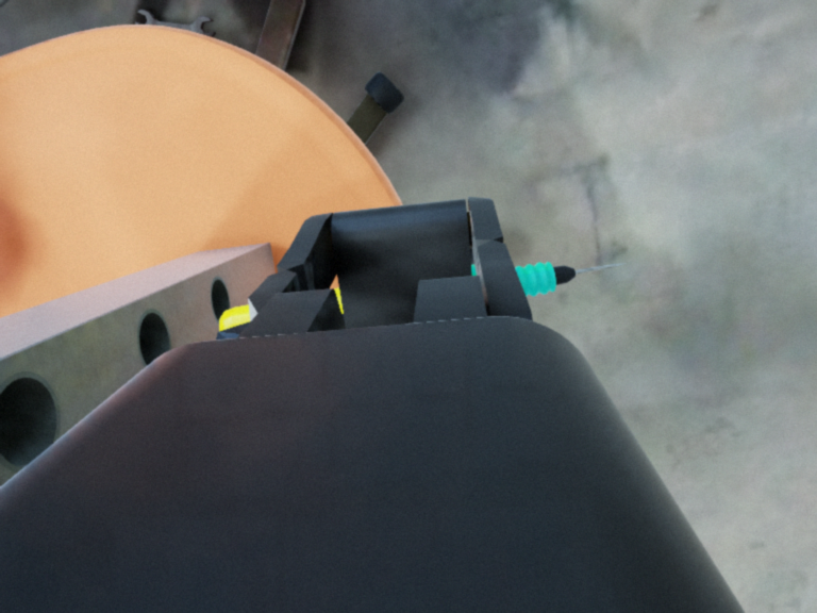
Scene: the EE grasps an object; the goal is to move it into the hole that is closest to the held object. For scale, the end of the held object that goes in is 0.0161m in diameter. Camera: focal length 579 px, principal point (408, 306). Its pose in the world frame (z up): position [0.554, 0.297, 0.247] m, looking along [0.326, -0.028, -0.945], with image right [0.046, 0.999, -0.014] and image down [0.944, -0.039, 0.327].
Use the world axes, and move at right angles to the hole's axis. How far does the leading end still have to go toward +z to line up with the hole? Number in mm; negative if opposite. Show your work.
Move toward the bottom of the picture ≈ -0.1 mm, along [0.94, 0.08, 0.33]
Move away from the viewer ≈ 3.9 mm, along [0.33, 0.03, -0.94]
z: -0.1 × 0.33 + 3.9 × -0.94 = -3.7 mm
Answer: -3.7
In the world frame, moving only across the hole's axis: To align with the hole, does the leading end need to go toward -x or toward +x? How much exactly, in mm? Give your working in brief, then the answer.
Move toward the bottom of the picture ≈ -0.1 mm, along [0.94, 0.08, 0.33]
Move away from the viewer ≈ 3.9 mm, along [0.33, 0.03, -0.94]
x: -0.1 × 0.94 + 3.9 × 0.33 = 1.2 mm
Answer: +x, 1.2 mm
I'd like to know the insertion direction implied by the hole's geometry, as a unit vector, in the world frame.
[0.08, -1.00, 0.00]
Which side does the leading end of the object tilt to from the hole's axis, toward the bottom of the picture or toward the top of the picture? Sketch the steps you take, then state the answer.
Leading end at (222, 334)
50 mm back along its center line: (380, 306)
If it were straight, that would be at (381, 316)
The difference has a component of 9.9 px toward the top of the picture
At about 3.2 px/mm, that's 9.9 / 3.2 = 3.1 mm
Its tail end leans asin(3.1 / 50) = 4° that way, so its leading end points toward the bottom of the picture
Answer: Down
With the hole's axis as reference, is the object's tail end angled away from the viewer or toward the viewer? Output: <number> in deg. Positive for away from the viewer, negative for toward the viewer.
8
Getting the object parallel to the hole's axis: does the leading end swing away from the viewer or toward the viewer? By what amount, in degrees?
Away, 8°
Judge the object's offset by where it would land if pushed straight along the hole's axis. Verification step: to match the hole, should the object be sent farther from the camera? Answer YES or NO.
YES
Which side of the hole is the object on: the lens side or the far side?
the lens side
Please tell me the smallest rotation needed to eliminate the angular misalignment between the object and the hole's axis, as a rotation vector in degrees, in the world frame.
[9, 1, -1]
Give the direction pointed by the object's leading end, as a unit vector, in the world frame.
[0.09, -0.98, 0.15]
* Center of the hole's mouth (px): (155, 342)
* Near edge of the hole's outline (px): (139, 344)
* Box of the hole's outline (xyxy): [139, 312, 169, 372]
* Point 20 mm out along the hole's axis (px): (216, 335)
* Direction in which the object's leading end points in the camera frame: [-0.98, 0.17, -0.09]
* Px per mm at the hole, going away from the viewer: 1.5
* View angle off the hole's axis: 63°
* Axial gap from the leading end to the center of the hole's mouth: 23.5 mm
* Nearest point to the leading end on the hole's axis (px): (227, 334)
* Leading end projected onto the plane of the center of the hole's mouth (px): (149, 343)
